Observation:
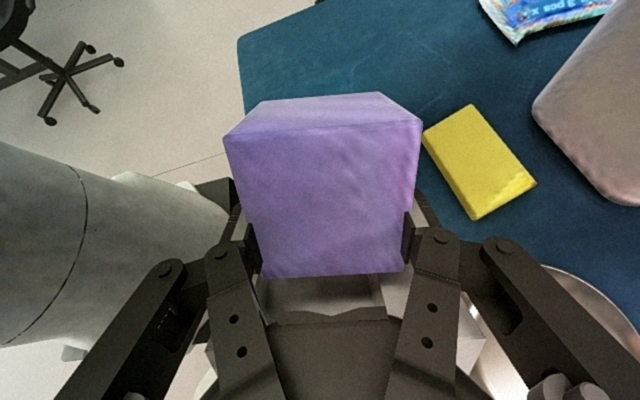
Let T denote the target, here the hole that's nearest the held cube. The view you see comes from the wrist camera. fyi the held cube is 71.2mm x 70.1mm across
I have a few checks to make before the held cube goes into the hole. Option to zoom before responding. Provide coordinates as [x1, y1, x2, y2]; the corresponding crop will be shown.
[140, 40, 500, 400]
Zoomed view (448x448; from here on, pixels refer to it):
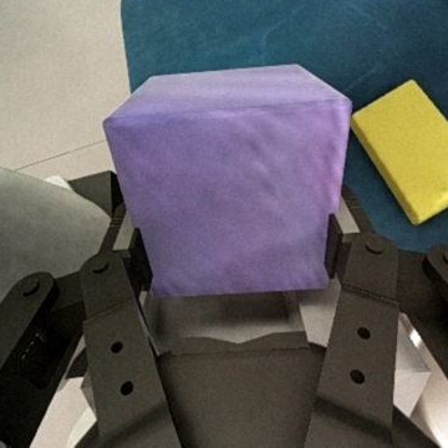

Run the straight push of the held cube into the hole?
No. Shift the held cube 9 mm left and 7 mm to the near side. Then slide it straight in.
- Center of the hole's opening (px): [219, 278]
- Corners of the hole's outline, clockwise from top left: [160, 238], [278, 232], [308, 339], [131, 347]
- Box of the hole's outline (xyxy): [131, 232, 308, 347]
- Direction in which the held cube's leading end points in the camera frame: [0.08, 0.85, 0.52]
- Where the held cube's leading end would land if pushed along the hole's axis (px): [236, 268]
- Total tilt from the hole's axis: 2.0 degrees
